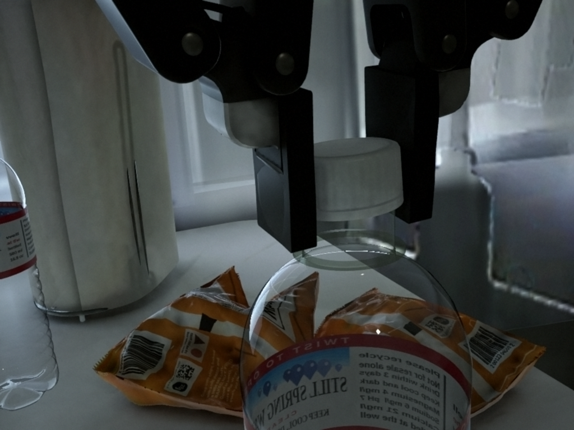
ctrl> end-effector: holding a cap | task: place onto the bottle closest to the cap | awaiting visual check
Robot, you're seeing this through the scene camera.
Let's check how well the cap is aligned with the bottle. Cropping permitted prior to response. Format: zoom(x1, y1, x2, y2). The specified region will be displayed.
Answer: zoom(230, 100, 420, 290)
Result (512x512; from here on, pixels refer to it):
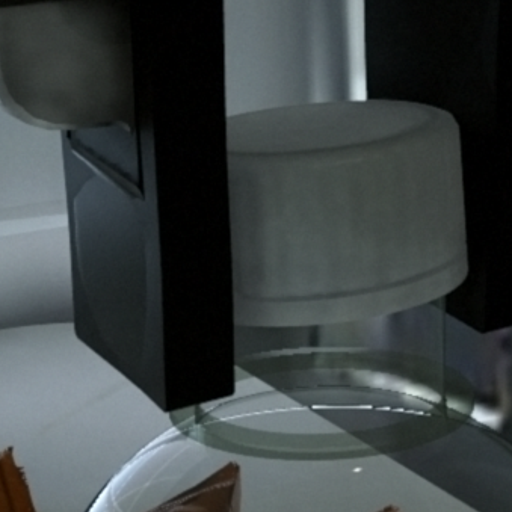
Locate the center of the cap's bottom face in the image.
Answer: (316, 278)
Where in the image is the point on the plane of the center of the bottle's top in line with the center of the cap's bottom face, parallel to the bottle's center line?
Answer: (320, 391)
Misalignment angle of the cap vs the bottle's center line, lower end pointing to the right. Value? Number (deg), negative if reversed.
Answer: 2
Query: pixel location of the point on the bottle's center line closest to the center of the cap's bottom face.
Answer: (315, 277)
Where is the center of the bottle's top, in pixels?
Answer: (319, 390)
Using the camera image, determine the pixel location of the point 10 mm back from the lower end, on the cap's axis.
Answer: (308, 176)
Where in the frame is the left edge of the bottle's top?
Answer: (167, 394)
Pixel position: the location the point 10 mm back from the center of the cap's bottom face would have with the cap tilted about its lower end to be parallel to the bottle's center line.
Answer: (312, 175)
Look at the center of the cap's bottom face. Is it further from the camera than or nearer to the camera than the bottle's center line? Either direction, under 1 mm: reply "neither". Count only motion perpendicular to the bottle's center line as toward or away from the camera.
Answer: neither
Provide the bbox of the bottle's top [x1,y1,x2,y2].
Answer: [168, 344, 473, 445]
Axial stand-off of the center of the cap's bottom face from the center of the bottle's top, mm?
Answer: 11.3 mm
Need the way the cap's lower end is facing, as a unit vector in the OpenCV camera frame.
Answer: [0.10, 0.95, 0.29]
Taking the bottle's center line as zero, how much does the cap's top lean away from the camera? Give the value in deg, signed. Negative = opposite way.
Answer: -1
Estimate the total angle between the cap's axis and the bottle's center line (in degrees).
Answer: 3°
